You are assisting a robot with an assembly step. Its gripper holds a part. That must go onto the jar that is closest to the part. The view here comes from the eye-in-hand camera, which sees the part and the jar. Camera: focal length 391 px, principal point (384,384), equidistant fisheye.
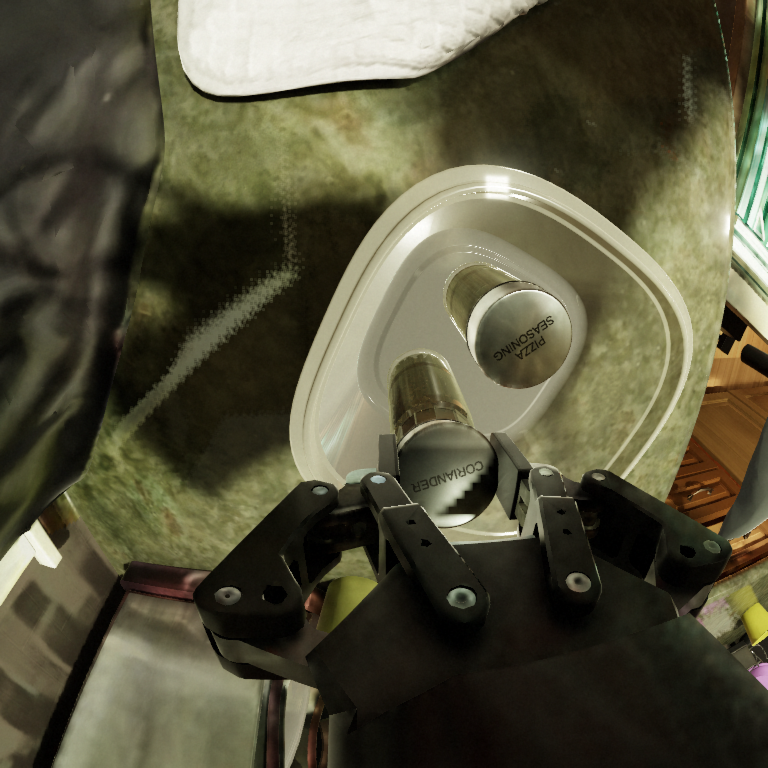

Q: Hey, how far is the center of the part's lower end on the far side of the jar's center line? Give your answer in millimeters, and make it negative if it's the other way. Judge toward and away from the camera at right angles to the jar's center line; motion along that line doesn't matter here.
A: 0
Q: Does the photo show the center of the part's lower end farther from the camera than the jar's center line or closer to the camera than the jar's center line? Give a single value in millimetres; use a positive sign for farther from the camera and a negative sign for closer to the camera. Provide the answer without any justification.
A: 0
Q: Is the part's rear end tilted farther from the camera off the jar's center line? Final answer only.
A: No
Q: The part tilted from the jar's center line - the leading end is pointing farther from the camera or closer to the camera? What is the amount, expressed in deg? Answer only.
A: 27.7 degrees farther
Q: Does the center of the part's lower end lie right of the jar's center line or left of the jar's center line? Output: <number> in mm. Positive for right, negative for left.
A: 0
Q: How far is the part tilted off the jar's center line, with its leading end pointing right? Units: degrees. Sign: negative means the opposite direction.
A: -7.4
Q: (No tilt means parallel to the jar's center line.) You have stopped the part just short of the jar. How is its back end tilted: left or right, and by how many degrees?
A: Right, 7.4°
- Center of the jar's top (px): (437,452)
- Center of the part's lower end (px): (441,470)
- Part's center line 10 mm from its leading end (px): (445,474)
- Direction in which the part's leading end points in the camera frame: [-0.02, 0.06, 1.00]
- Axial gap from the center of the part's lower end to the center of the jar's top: 13 mm
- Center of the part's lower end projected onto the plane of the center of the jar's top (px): (437,452)
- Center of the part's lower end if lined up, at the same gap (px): (441,470)
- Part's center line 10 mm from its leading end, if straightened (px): (444,485)
